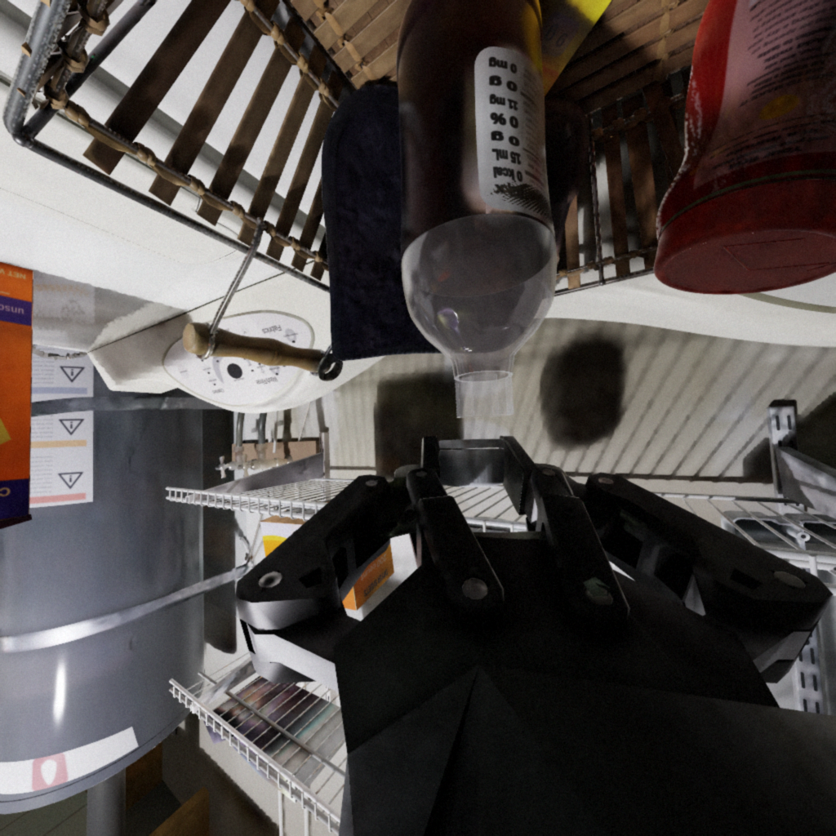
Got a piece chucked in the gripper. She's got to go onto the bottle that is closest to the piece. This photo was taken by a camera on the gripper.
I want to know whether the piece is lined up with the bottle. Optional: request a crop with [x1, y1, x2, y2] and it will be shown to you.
[400, 390, 540, 530]
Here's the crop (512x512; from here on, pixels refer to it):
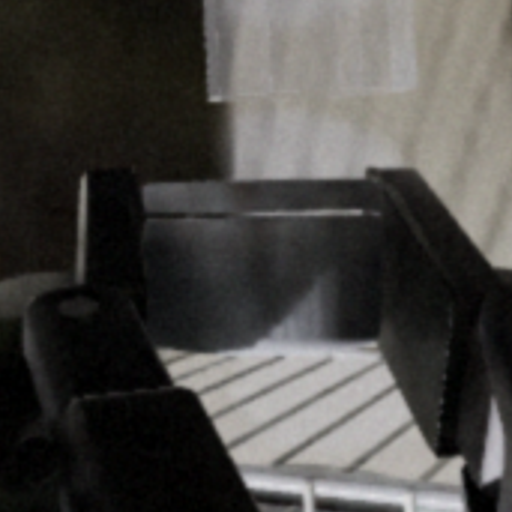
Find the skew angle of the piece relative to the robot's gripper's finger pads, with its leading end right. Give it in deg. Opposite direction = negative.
-1
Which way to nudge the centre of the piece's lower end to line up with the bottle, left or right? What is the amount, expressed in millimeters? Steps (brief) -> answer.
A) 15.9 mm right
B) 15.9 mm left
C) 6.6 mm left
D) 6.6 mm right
Leading end at (260, 182), bottle at (309, 95)
Gap along the axis ≈ 10.7 mm
Pushed straight on, it lands at (256, 100)
Its miss has a component of 52.7 px left
Scale that way ≈ 7.95 px/mm
Offset = 52.7 / 7.95 = 6.6 mm
Final answer: D
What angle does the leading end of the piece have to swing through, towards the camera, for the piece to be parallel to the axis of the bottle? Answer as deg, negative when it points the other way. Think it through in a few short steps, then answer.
If it were straight, the piece would be seen about 91° from end-on
It's seen about 89° from end-on
Its rear end leans 91 - 89 = 2° towards the camera, so its leading end points away from the camera
Final answer: 2
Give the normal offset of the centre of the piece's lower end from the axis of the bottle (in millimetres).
9.1
